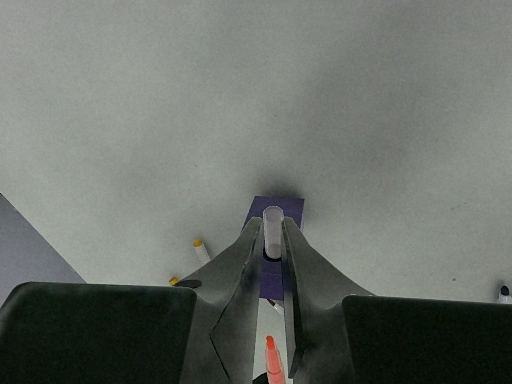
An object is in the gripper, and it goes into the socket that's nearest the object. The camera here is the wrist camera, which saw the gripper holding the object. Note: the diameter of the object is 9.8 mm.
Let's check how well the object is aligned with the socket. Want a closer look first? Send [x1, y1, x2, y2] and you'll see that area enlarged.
[220, 180, 330, 290]
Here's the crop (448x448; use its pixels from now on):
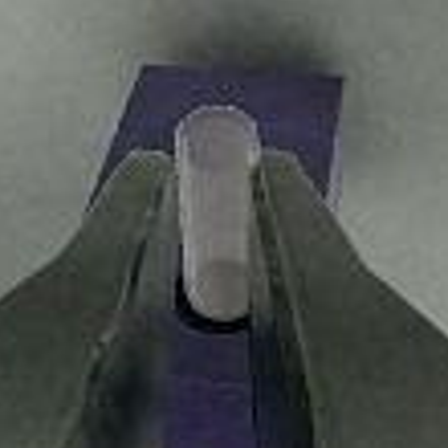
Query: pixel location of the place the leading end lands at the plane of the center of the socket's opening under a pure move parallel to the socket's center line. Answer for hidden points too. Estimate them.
(223, 295)
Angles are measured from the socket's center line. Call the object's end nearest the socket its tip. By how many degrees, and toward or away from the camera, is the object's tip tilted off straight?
19 degrees, away from the camera.
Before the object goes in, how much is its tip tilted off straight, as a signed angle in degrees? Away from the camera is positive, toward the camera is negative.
+19°
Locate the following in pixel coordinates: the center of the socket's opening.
(223, 295)
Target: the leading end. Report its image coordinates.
(223, 286)
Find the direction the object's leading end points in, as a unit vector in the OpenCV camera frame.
[0.07, 0.62, 0.78]
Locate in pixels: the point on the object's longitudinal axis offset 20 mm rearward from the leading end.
(219, 207)
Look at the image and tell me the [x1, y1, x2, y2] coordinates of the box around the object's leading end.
[186, 253, 259, 319]
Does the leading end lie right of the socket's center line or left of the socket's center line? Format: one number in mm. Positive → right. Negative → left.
0
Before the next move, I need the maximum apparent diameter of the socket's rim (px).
108
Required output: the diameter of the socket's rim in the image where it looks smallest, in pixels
75
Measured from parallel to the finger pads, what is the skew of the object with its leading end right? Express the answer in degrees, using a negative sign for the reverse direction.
1
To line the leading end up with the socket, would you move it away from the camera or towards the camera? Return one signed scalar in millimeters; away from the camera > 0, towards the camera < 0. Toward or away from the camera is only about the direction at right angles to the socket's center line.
0
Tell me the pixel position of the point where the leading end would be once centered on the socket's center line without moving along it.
(223, 285)
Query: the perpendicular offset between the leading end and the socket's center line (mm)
0
